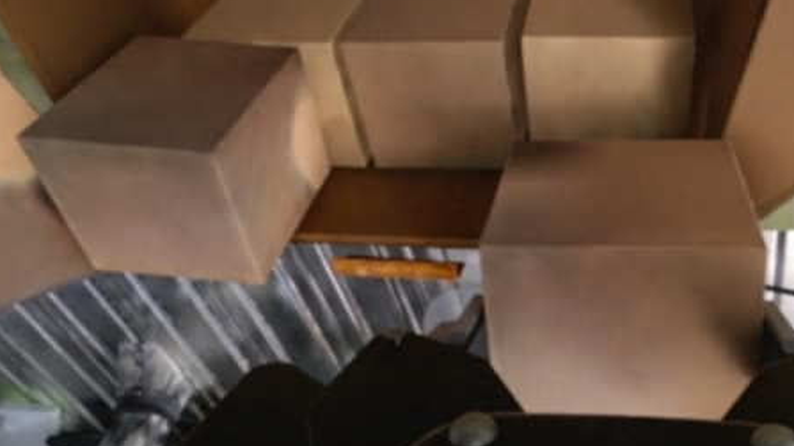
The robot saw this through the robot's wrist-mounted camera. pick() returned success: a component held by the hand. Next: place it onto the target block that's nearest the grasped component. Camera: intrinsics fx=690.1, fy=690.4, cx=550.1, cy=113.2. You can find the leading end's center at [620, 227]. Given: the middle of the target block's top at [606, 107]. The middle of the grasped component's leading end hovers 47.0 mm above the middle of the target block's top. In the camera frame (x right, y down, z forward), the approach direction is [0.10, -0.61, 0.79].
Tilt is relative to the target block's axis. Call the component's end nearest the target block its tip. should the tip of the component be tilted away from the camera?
no
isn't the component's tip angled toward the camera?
no
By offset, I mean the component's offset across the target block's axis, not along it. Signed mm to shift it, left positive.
6.1 mm
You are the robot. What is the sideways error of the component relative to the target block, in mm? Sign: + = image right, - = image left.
+6.1 mm
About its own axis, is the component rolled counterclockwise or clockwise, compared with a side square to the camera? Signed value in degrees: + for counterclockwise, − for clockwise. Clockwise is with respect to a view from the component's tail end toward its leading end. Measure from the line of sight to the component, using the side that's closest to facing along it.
0
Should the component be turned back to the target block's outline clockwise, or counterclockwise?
clockwise
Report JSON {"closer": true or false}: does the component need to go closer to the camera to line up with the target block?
{"closer": true}
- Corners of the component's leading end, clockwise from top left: [513, 139], [729, 138], [719, 309], [525, 305]
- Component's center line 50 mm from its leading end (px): [621, 342]
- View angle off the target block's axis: 37 degrees
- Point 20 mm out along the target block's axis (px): [604, 144]
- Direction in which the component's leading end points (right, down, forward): [0.09, -0.38, 0.92]
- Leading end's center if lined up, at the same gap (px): [600, 204]
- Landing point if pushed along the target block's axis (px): [623, 128]
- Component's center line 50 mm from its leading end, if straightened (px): [616, 381]
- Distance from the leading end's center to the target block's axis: 11.0 mm
